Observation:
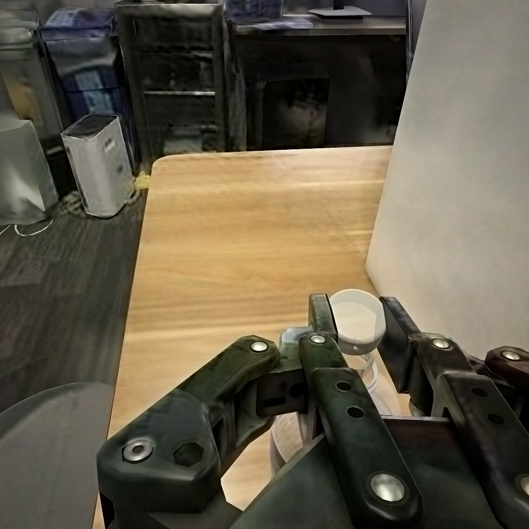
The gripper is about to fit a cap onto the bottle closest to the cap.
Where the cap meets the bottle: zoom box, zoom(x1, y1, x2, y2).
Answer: zoom(290, 290, 410, 410)
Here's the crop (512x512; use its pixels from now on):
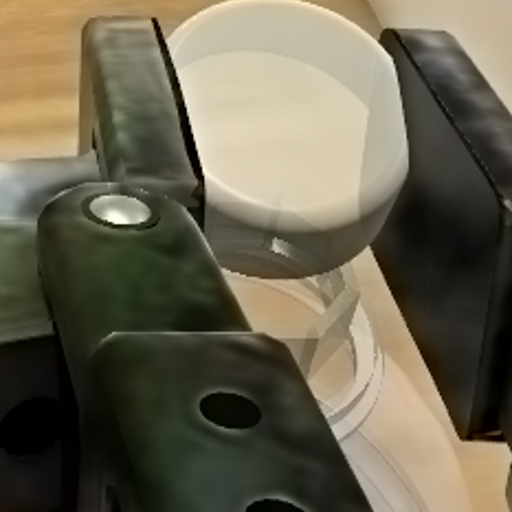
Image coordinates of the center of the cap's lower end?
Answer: (263, 160)
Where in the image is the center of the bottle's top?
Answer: (261, 262)
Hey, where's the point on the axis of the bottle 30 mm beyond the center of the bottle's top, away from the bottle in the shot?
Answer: (313, 54)
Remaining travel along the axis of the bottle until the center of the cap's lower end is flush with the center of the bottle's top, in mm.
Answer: 14.6 mm
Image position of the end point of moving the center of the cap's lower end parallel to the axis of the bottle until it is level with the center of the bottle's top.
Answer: (240, 256)
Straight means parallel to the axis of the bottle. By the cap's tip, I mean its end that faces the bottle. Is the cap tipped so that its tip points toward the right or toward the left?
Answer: Its tip points toward the left.
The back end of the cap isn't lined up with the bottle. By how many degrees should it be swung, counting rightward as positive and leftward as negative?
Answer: -3°
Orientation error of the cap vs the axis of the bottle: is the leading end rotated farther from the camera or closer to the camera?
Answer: farther
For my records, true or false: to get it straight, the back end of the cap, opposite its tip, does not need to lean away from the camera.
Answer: False
